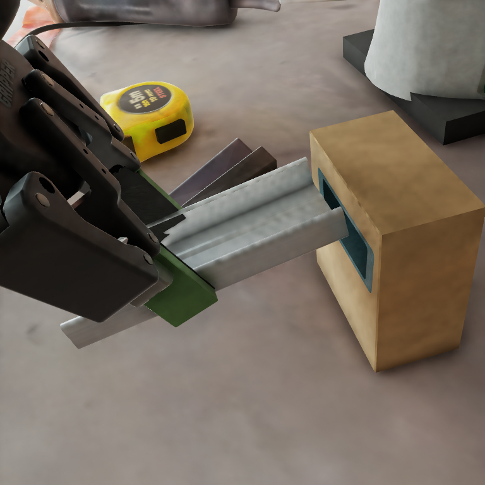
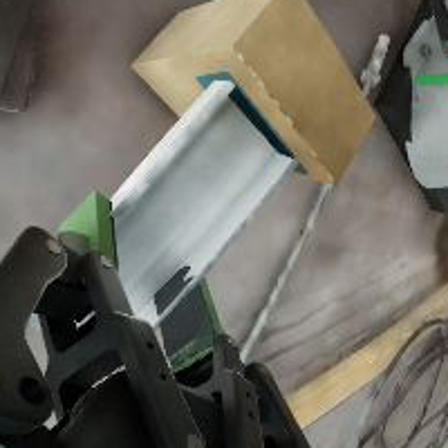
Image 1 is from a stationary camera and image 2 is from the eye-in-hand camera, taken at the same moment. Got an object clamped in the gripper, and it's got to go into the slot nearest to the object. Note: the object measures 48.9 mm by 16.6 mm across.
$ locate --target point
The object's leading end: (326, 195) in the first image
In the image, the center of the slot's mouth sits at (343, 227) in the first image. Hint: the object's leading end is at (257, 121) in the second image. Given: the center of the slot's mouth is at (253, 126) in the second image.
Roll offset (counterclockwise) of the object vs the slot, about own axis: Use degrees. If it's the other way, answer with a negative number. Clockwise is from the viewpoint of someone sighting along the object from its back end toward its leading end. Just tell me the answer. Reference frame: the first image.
3
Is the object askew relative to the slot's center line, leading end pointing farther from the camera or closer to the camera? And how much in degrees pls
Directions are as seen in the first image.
closer, 6 degrees
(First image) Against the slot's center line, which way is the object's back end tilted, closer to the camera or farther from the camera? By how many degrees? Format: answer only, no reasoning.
farther, 6 degrees
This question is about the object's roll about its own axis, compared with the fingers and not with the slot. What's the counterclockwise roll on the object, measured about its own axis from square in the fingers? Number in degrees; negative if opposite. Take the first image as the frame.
3
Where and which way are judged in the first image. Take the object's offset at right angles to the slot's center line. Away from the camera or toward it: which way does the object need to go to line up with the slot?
away
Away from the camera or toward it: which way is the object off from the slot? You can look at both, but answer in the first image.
toward
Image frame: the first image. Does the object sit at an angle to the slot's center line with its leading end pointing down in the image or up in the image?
up
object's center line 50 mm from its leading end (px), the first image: (225, 237)
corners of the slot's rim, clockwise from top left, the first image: (322, 177), (367, 247), (366, 283), (324, 212)
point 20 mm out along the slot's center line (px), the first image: (302, 238)
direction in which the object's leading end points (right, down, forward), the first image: [0.92, -0.39, -0.01]
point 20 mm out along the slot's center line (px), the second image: (228, 160)
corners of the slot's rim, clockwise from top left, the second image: (204, 85), (233, 83), (299, 165), (268, 160)
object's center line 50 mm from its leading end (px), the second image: (177, 214)
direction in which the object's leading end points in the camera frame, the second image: [0.65, -0.76, 0.07]
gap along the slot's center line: 4 mm
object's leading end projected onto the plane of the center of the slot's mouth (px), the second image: (263, 113)
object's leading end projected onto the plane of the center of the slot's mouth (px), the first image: (335, 192)
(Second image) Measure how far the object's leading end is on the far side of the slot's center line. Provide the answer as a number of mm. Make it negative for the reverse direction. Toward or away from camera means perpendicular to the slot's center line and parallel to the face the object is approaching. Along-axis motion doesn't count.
-17
